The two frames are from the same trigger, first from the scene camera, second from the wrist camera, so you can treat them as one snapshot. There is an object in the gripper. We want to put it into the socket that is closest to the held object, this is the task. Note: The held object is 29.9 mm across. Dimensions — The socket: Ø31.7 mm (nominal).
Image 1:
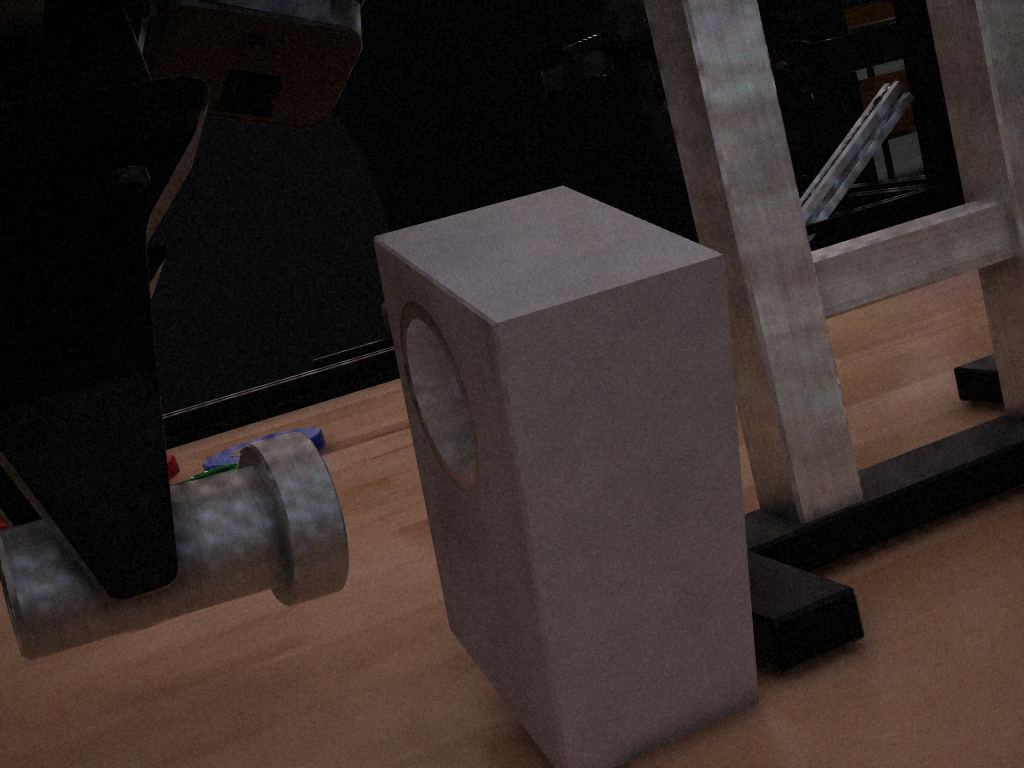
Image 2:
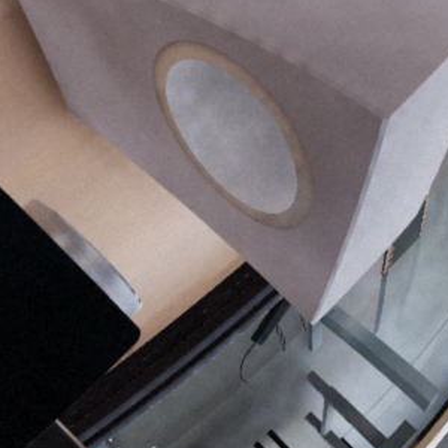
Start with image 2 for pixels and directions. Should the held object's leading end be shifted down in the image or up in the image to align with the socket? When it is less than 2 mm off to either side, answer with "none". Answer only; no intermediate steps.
none

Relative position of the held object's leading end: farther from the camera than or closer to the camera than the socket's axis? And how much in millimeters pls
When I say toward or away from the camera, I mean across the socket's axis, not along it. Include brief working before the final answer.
Image 2: leading end at (86, 252), socket at (227, 139)
Image 1: leading end at (318, 511), socket at (437, 397)
Let g be the gap along the axis, d the offset away from image 2's camera, and s the offset downward in image 2
s ≈ 0.5 mm
In image 2 it looks 34.2 mm out along the axis: 0.88 g + 0.48 d = 34.2
In image 1 it looks 13.2 mm across the axis (down is positive): 0.86 d - 0.52 s = 13.2
Solving: g = 30.3 mm, d = 15.7 mm
Answer: 15.7 mm farther

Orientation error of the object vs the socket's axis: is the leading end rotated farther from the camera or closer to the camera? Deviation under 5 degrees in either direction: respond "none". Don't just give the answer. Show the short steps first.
If it were straight, the object would be seen about 83° from end-on
It's seen about 84° from end-on
Its rear end leans 84 - 83 = 1° farther from the camera, so its leading end points closer to the camera
Answer: none

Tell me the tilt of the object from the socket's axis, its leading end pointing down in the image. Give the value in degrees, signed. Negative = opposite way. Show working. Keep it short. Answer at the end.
Leading end at (86, 252)
10 mm back along its center line: (50, 289)
If it were straight, that would be at (46, 284)
The difference has a component of 6.8 px down in the image
At about 5.18 px/mm, that's 6.8 / 5.18 = 1.3 mm
Its rear end leans asin(1.3 / 10) = 7° that way, so its leading end points up in the image
Answer: -7
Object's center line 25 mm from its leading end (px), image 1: (182, 548)
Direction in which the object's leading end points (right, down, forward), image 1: [0.88, -0.22, 0.43]
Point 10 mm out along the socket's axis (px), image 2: (186, 170)
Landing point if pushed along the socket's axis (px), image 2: (201, 163)
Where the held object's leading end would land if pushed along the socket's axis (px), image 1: (470, 459)

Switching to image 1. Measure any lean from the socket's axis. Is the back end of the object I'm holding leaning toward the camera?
Yes.

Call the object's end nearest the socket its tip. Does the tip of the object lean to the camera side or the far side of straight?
It leans to the far side, by 7°.
